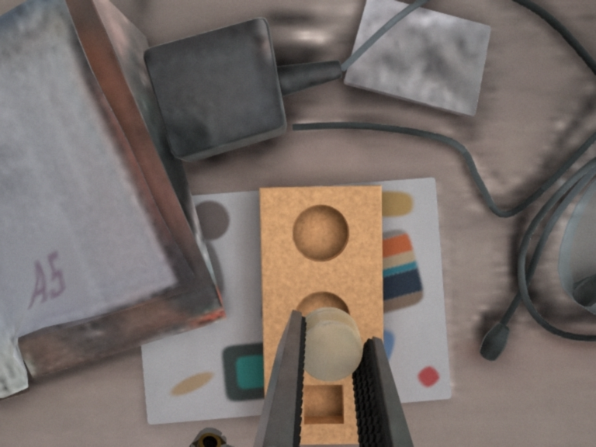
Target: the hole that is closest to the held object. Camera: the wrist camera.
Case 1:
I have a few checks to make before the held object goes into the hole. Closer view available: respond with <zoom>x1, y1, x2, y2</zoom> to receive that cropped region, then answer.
<zoom>260, 240, 420, 400</zoom>
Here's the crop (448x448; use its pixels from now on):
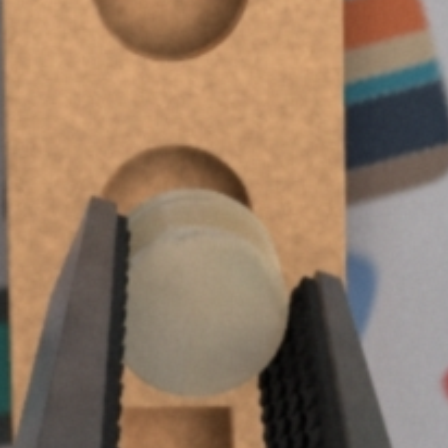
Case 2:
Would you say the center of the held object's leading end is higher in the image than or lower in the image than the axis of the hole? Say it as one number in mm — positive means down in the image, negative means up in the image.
-7.7
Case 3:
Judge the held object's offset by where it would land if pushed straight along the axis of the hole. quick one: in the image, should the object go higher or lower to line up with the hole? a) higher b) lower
b
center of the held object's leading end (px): [188, 270]
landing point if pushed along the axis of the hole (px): [174, 188]
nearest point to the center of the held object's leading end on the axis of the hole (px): [188, 315]
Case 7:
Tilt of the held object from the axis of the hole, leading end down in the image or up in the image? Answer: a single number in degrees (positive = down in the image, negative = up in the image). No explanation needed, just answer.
-7
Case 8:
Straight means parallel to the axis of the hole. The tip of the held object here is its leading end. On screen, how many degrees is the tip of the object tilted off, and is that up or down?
7°, up
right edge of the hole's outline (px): [254, 223]
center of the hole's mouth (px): [174, 223]
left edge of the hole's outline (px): [94, 223]
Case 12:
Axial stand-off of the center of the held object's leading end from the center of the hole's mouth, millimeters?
Unclear from nearly end-on: probably 44 to 73 mm. A look from the side would help.
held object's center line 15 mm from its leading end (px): [197, 310]
